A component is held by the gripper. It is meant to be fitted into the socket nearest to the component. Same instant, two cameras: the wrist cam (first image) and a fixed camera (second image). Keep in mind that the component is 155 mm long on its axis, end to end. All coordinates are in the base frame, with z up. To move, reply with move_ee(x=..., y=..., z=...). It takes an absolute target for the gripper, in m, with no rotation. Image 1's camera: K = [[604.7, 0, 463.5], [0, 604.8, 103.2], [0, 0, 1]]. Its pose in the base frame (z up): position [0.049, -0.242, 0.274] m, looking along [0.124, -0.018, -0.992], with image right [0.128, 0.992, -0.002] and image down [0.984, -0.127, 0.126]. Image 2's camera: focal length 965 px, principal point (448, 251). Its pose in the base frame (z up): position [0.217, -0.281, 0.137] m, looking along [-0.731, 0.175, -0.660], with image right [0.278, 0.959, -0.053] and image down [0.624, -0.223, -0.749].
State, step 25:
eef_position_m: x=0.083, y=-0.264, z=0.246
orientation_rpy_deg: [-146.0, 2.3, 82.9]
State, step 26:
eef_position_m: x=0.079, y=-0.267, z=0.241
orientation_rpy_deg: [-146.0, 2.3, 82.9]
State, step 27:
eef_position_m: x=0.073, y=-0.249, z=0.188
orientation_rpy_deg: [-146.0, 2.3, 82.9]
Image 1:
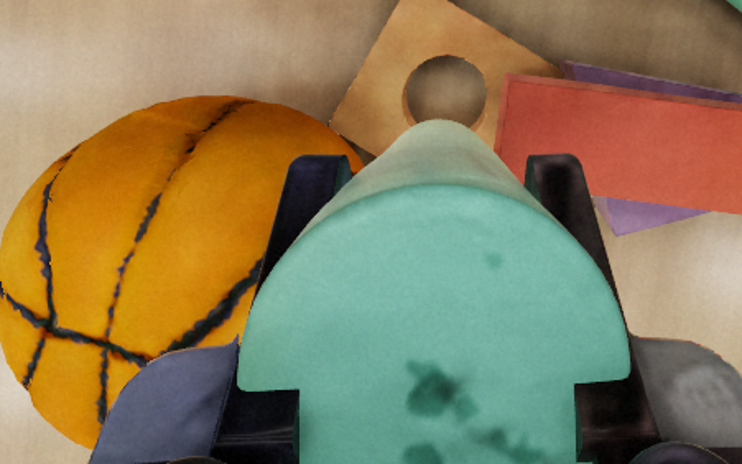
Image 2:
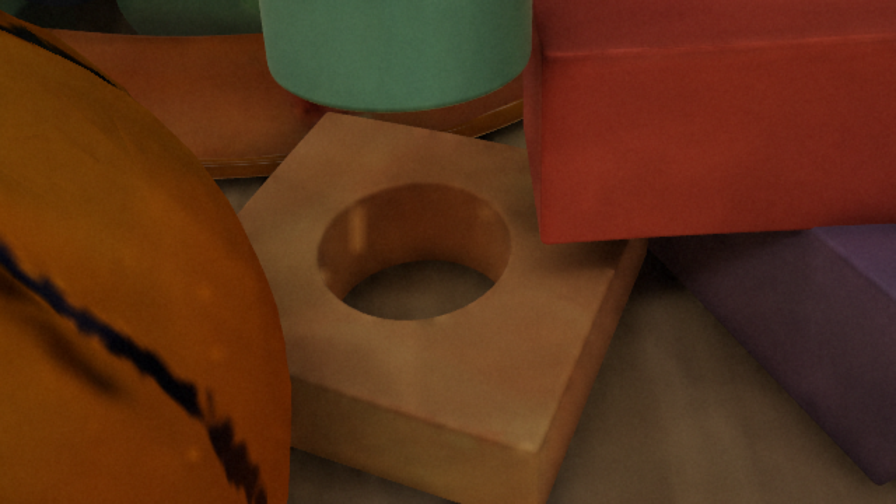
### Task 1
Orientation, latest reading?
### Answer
[-146.0, 2.3, 82.9]
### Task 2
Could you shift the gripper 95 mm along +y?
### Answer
move_ee(x=0.073, y=-0.154, z=0.188)
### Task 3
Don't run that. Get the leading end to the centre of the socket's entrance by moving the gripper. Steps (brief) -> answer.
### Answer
Now at x=0.073, y=-0.249, z=0.188
Move by x=-0.019, y=0.003, z=-0.052
x: 0.073 - 0.019 = 0.054
y: -0.249 + 0.003 = -0.246
z: 0.188 - 0.052 = 0.136
So: move_ee(x=0.054, y=-0.246, z=0.136)
